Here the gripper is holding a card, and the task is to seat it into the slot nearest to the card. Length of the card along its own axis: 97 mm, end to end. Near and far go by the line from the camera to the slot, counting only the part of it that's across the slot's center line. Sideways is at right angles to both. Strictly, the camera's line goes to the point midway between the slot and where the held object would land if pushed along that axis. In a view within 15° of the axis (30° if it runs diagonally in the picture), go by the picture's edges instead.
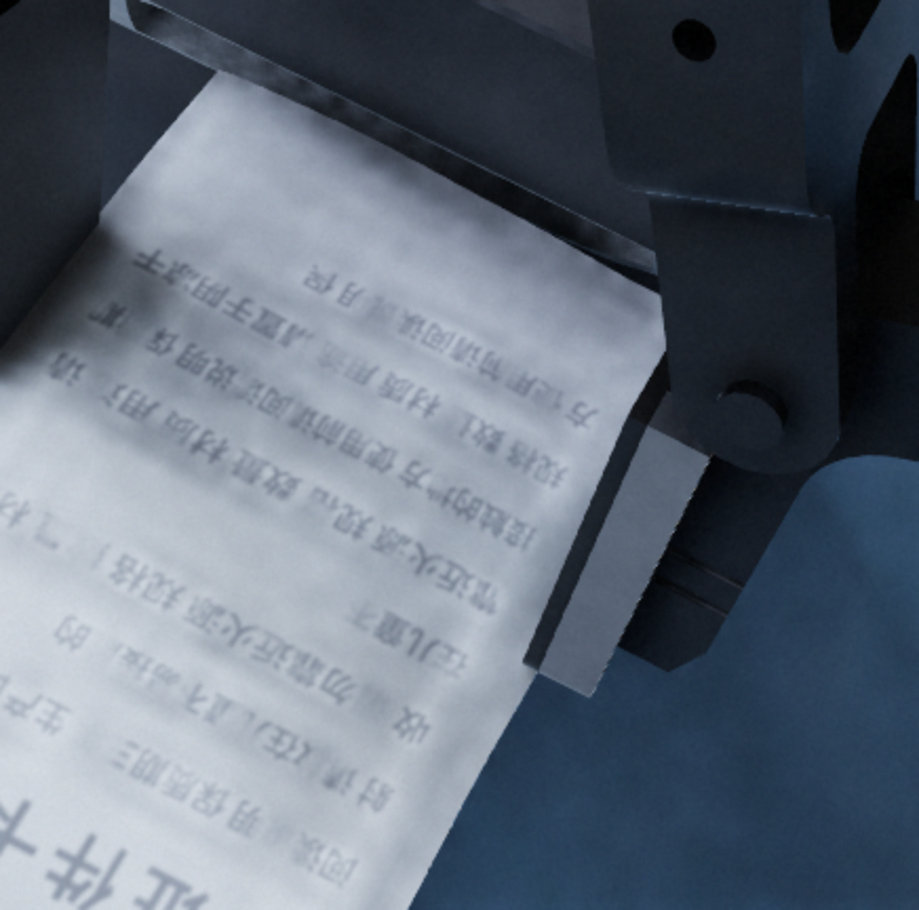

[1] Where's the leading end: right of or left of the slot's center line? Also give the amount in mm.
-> right, 9.3 mm

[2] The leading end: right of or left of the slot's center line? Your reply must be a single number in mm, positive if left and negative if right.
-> -9.3

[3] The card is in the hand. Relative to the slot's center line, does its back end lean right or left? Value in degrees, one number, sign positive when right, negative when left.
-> -1

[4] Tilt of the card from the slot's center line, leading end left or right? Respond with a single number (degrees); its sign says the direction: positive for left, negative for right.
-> -1

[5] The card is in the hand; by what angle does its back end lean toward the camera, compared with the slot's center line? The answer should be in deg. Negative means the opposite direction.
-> -1

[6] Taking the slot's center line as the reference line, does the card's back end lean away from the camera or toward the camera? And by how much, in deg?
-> away, 1°
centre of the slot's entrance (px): (390, 136)
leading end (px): (466, 191)
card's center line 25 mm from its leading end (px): (343, 388)
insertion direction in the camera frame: [0.39, -0.81, 0.43]
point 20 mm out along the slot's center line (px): (292, 286)
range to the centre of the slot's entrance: 17.8 cm
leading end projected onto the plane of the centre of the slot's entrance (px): (479, 170)
